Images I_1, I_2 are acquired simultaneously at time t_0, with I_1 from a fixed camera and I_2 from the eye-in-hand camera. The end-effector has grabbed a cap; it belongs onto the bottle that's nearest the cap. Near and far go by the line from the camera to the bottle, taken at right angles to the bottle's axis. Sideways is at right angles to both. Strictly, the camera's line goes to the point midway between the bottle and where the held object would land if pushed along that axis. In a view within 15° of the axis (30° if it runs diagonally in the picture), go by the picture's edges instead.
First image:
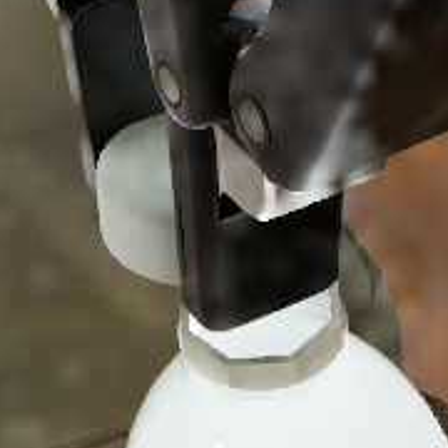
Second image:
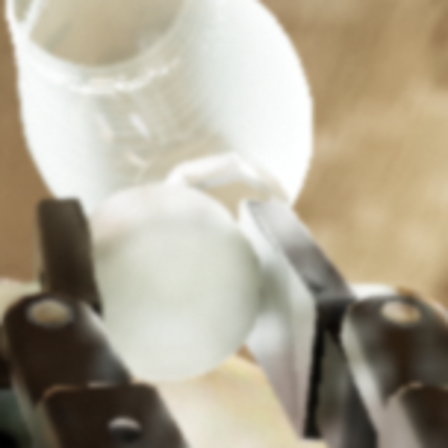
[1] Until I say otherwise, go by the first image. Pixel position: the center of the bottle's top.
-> (258, 303)

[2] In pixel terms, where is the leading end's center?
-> (198, 221)

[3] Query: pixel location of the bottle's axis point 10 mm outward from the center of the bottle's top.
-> (251, 255)

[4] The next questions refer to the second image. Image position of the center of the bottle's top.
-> (226, 237)

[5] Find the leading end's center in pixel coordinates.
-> (156, 267)

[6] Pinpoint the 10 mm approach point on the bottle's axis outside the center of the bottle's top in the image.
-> (240, 266)

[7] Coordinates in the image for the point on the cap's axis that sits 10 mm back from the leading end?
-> (168, 293)

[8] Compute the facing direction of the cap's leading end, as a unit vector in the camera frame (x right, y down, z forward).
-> [-0.02, -0.26, 0.97]

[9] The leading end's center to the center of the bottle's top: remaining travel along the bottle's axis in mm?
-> 7.7 mm

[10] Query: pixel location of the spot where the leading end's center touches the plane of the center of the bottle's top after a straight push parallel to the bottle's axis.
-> (148, 244)

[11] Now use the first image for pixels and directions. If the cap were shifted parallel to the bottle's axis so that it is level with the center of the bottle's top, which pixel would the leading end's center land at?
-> (205, 257)

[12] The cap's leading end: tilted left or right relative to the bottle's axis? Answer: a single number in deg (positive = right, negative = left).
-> -6

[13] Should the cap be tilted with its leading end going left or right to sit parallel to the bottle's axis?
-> right

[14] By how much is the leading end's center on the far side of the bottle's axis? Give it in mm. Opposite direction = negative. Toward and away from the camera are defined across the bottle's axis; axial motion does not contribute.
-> 11.4

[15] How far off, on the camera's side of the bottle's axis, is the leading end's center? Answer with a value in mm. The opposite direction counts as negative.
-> -11.4

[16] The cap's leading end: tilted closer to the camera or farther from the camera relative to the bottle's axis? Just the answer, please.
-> closer

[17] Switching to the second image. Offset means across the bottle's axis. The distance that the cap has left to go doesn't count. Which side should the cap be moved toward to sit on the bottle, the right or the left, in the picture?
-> right

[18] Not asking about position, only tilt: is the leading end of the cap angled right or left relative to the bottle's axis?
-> left

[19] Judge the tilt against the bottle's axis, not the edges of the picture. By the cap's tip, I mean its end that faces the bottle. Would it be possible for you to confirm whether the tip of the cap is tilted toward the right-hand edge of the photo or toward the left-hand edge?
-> It is tilted toward the left-hand edge.
